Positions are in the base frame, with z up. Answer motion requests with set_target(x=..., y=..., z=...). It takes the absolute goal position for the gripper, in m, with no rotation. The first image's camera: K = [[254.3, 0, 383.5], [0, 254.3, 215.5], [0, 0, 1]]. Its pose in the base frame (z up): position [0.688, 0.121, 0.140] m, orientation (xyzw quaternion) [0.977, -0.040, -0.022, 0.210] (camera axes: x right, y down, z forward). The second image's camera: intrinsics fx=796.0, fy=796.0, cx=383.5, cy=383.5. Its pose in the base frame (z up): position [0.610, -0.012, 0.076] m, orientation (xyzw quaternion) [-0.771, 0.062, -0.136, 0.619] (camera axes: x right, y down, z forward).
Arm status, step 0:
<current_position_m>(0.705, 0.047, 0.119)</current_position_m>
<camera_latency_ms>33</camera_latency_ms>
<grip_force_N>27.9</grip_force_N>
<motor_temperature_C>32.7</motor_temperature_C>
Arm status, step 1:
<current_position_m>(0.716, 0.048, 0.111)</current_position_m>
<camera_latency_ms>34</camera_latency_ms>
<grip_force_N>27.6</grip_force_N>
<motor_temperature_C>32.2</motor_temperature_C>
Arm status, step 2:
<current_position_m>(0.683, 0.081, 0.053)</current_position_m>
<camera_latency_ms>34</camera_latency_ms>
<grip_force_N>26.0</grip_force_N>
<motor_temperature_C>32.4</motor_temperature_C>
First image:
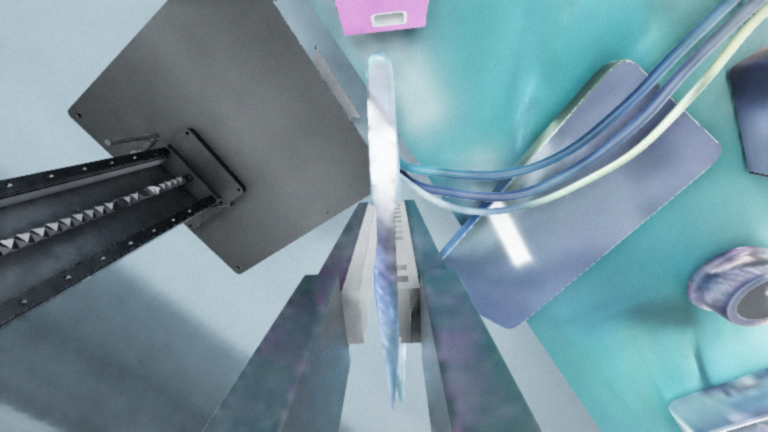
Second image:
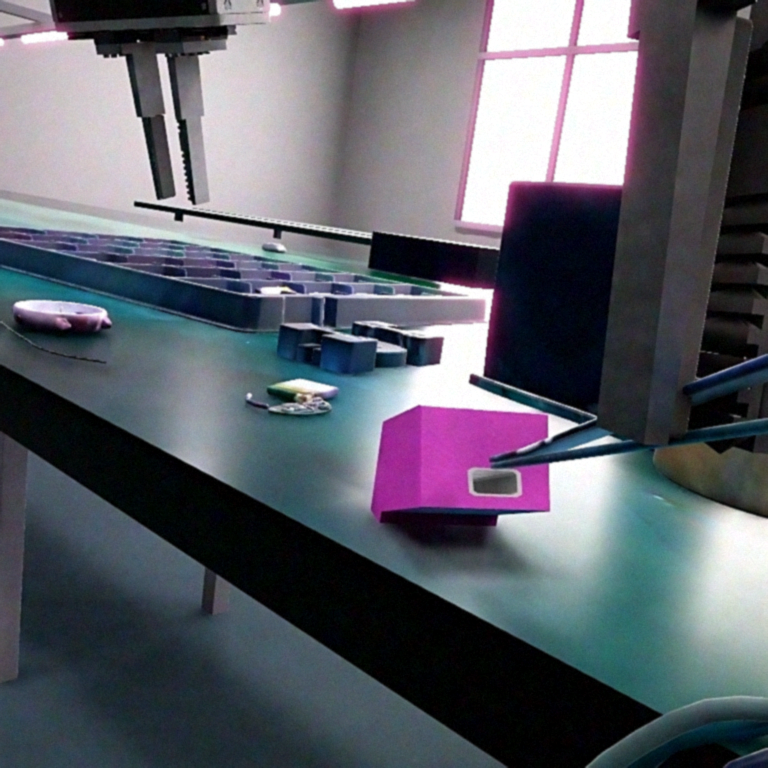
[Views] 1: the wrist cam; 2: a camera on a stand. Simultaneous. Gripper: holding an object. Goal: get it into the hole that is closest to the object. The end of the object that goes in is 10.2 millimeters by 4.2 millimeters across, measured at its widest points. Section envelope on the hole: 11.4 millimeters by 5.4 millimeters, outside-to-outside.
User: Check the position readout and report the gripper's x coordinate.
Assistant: 0.683
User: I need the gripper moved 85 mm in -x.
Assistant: set_target(x=0.598, y=0.081, z=0.053)
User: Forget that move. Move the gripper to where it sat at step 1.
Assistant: set_target(x=0.716, y=0.048, z=0.111)
